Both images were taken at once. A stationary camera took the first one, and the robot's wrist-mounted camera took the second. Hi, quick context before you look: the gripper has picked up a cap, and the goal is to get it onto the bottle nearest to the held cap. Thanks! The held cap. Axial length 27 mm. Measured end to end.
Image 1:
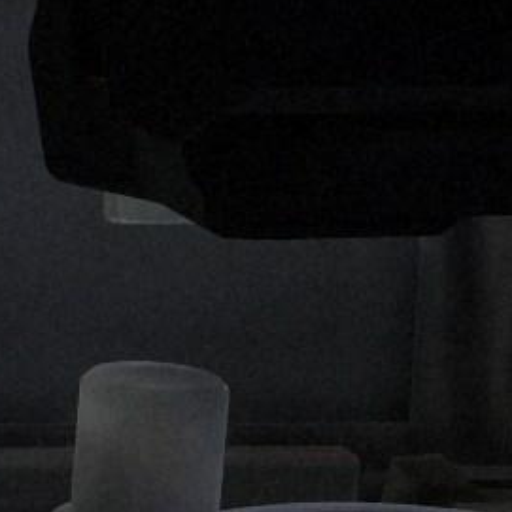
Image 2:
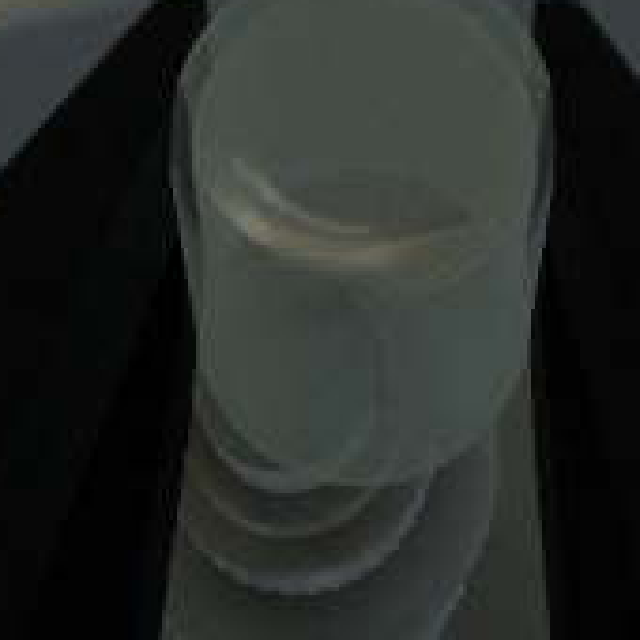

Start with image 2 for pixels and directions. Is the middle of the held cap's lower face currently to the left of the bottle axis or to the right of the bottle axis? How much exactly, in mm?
right, 6 mm

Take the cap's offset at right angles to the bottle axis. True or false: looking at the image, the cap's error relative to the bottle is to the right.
True

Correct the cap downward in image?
Yes

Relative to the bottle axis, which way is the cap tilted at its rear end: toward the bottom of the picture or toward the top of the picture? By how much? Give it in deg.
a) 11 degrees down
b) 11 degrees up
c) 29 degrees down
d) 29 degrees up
b

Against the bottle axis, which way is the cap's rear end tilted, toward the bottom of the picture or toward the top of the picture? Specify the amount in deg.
up, 11 degrees
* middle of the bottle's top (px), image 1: (155, 376)
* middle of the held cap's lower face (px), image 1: (222, 222)
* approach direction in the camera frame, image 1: [-0.05, 0.96, 0.27]
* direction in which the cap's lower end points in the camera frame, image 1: [0.01, 1.00, 0.08]
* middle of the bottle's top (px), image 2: (282, 362)
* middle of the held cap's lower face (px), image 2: (363, 311)
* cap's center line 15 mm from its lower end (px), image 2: (363, 206)
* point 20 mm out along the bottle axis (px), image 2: (268, 302)
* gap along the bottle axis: 14 mm
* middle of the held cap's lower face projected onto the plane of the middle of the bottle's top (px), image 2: (364, 352)
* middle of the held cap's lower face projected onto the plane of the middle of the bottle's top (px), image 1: (209, 372)

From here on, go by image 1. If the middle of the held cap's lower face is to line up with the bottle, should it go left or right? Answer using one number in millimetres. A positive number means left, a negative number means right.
5

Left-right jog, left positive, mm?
5 mm

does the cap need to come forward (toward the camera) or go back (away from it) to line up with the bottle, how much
forward, 3 mm

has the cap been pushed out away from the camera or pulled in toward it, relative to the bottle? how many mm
pushed out away from the camera, 3 mm
